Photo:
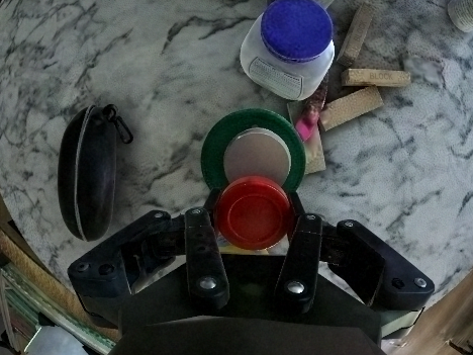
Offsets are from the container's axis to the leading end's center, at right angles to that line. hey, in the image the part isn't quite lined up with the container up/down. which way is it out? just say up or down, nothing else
down
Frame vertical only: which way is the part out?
Toward the bottom
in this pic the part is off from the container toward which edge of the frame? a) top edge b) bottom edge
b
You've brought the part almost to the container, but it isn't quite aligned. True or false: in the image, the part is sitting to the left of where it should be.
True
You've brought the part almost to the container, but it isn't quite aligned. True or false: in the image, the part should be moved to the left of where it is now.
False
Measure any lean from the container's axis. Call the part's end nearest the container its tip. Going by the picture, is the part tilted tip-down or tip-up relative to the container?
tip-up
